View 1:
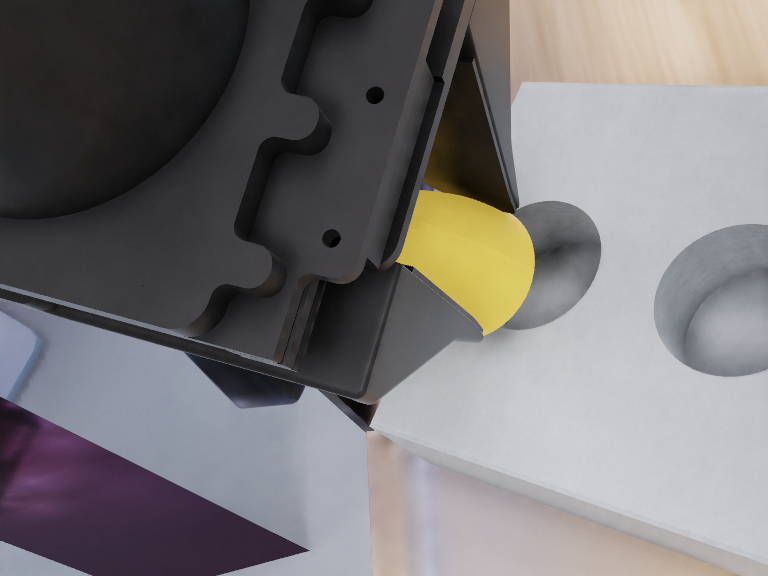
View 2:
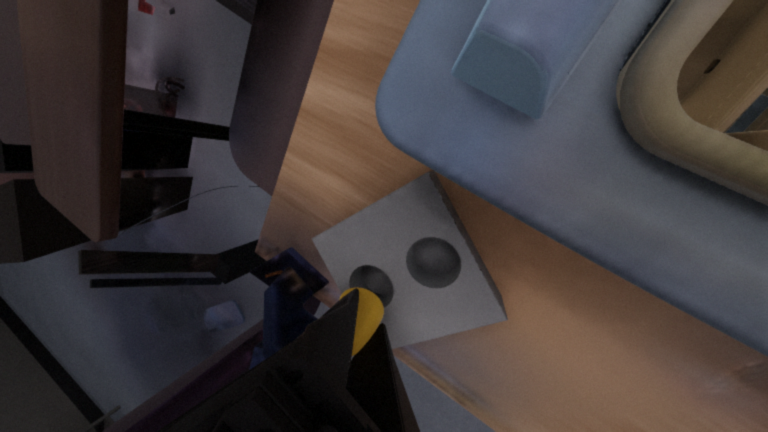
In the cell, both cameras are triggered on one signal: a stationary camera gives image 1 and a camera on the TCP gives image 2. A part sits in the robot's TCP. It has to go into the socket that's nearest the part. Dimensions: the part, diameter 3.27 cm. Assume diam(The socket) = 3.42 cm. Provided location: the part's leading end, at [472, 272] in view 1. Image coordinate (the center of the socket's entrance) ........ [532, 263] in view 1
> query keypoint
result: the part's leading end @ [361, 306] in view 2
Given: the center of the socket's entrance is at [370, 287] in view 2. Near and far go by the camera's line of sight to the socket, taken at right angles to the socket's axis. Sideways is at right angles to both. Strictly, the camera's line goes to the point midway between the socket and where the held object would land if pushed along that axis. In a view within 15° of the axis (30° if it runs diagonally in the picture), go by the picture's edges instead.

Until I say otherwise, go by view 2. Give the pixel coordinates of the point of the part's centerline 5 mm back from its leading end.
[359, 311]
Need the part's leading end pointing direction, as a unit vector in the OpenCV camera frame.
[0.21, -0.32, 0.93]
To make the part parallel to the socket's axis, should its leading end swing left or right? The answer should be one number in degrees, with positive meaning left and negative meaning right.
-10
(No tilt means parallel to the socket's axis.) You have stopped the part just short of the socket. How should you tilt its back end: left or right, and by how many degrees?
Left, 10°
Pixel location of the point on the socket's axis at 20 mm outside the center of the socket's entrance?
[358, 303]
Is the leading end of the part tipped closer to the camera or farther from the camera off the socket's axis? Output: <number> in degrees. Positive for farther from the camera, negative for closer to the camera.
-1
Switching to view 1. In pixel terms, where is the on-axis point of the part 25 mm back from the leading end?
[415, 238]
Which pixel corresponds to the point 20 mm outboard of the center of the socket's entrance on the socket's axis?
[492, 221]
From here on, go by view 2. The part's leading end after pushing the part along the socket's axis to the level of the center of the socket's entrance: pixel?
[365, 301]
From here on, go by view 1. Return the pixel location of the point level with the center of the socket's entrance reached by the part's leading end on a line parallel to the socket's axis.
[487, 286]
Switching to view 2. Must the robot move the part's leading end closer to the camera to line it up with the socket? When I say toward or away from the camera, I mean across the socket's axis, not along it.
yes
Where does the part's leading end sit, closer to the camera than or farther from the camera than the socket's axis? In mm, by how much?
farther, 12 mm
